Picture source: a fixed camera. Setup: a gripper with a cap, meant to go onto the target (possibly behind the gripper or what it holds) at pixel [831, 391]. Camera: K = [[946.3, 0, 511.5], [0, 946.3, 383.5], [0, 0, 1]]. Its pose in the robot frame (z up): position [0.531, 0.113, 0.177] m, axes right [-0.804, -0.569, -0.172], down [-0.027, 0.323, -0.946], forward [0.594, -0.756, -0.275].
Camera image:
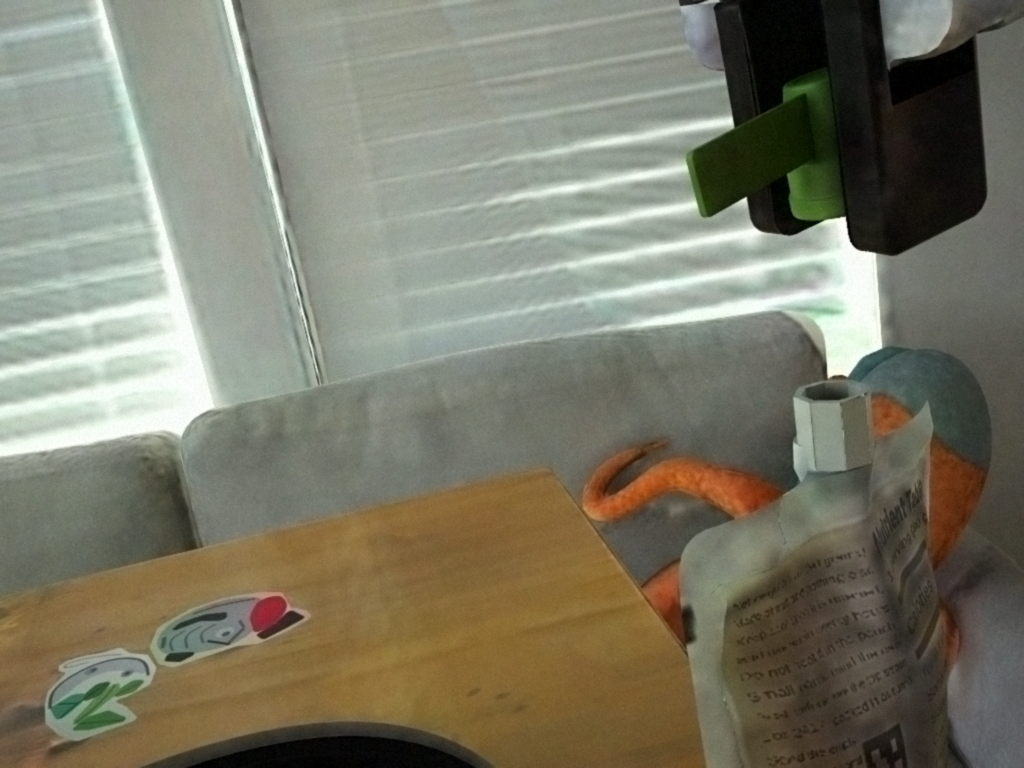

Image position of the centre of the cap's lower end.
(852, 200)
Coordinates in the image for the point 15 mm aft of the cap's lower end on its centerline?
(832, 105)
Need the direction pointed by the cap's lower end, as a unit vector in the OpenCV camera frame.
[0.32, 0.89, 0.32]
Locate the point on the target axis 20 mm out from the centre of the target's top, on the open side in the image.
(821, 274)
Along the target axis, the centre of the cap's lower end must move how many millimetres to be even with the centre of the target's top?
31.5 mm
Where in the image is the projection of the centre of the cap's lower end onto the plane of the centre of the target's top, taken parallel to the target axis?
(866, 392)
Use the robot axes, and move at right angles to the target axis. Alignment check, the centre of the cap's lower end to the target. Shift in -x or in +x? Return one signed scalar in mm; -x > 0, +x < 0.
-5.8
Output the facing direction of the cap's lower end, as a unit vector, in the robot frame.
[-0.09, -0.13, -0.99]
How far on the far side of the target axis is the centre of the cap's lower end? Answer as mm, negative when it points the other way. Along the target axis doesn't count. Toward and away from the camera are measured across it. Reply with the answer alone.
-1.9
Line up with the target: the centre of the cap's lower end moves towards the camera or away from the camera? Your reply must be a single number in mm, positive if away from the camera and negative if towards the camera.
1.9
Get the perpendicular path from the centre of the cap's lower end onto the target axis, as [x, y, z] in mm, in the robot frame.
[5.8, -0.2, 0.0]
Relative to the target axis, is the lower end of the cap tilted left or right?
Right
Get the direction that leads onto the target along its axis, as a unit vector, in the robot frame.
[0.00, 0.00, -1.00]
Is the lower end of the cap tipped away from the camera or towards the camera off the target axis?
Away
